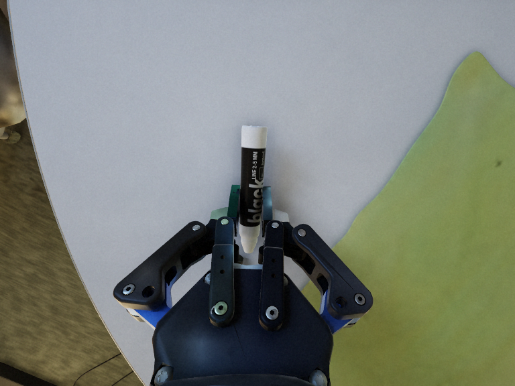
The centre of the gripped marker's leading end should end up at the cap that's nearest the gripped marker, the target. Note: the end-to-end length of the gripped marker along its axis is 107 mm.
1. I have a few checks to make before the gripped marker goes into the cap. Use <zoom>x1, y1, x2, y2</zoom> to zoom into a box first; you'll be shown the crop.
<zoom>210, 210, 320, 320</zoom>
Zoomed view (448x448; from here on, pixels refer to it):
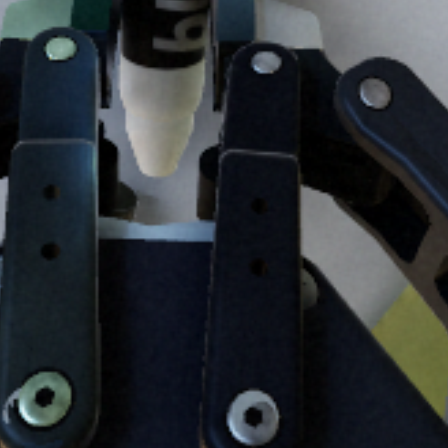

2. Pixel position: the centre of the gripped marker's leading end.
(157, 167)

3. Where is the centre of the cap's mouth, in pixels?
(104, 192)

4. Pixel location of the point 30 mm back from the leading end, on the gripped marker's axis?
(163, 43)

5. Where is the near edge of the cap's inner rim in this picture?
(99, 207)

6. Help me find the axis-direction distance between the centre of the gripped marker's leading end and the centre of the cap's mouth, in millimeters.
12 mm

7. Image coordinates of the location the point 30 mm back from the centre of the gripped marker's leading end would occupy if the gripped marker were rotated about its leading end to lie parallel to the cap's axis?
(197, 43)

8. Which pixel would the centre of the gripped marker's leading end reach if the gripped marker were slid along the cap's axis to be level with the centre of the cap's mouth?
(141, 216)

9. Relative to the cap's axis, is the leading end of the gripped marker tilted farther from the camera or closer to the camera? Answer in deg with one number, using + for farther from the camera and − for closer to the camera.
8

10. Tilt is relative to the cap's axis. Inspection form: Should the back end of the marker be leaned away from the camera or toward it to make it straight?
The back end should be leaned 8° away from the camera.

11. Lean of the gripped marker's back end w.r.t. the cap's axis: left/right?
left

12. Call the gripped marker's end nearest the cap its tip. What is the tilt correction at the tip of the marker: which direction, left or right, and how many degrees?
Left, 13°

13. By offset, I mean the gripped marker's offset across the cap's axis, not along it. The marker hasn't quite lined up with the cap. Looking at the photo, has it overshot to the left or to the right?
It has overshot to the right.

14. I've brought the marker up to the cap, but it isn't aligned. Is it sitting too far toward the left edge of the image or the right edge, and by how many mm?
The right edge, 9 mm

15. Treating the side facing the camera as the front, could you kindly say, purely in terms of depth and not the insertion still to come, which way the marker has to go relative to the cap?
Toward the back

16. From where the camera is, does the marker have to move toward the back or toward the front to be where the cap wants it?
back
